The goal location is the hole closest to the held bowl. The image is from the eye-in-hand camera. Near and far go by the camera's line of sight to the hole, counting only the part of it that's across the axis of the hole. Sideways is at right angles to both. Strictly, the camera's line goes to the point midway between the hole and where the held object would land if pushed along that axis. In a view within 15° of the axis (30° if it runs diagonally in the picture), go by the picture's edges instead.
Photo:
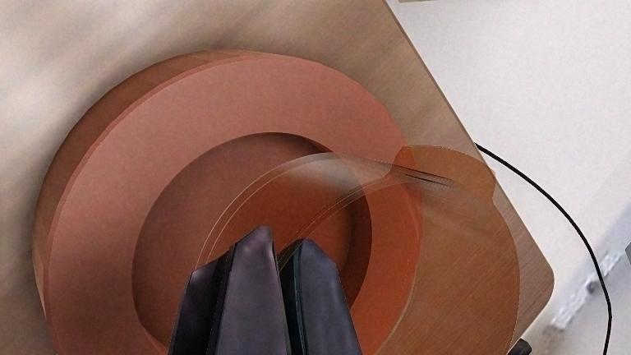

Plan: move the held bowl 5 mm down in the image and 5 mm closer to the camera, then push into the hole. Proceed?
Yes. It's already straight, so go ahead.
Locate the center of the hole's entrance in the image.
(264, 261)
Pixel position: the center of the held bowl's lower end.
(316, 280)
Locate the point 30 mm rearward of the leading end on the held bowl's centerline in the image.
(373, 324)
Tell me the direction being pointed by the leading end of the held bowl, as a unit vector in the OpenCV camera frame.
[-0.49, -0.23, 0.84]
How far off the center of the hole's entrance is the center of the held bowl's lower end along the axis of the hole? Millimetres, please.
21 mm
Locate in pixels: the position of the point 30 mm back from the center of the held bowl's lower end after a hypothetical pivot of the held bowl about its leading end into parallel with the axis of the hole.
(373, 324)
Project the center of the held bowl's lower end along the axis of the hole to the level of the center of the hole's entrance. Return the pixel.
(284, 257)
